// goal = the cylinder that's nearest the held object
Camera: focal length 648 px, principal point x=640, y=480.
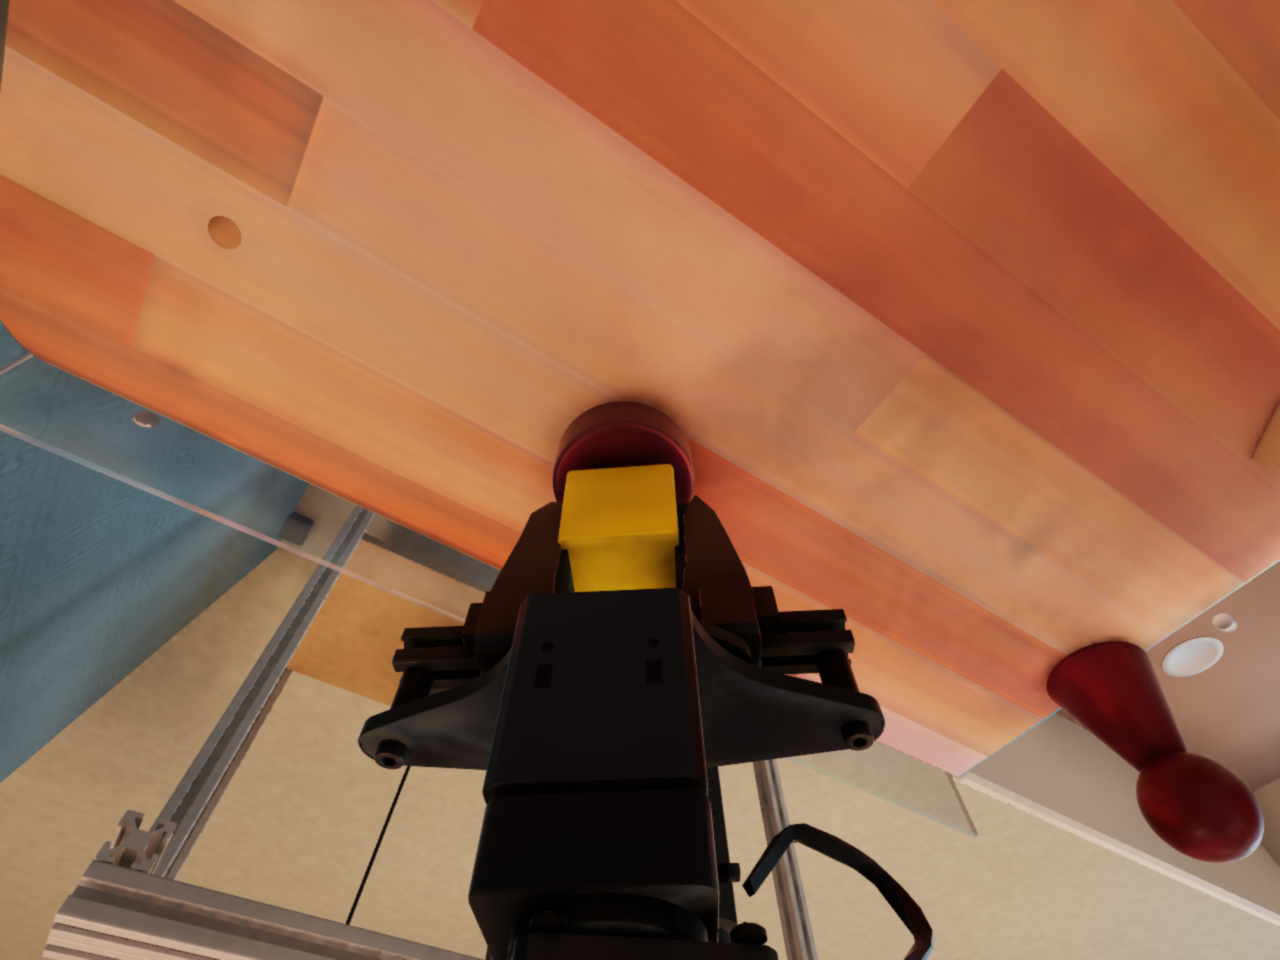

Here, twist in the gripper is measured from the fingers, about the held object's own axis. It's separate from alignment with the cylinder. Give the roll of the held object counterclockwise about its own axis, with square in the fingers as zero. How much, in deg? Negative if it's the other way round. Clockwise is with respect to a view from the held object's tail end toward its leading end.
2
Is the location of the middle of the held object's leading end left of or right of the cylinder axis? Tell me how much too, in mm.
0.4 mm right
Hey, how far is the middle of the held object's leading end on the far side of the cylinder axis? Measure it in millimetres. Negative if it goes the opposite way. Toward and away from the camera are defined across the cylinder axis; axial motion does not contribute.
3.1
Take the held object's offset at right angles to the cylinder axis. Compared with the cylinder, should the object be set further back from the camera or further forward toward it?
Further forward
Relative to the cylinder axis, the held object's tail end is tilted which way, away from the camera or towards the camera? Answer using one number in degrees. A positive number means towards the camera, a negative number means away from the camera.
-5
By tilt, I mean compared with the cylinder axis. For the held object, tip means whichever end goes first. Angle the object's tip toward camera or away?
away
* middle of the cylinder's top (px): x=623, y=487
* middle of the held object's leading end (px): x=624, y=505
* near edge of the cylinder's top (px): x=624, y=424
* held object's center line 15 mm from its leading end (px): x=623, y=540
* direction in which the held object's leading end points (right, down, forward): [-0.01, -0.61, 0.79]
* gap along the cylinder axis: 4.7 mm
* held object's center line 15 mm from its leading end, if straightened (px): x=623, y=536
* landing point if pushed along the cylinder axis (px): x=624, y=496
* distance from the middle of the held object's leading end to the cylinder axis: 3.1 mm
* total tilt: 5 degrees
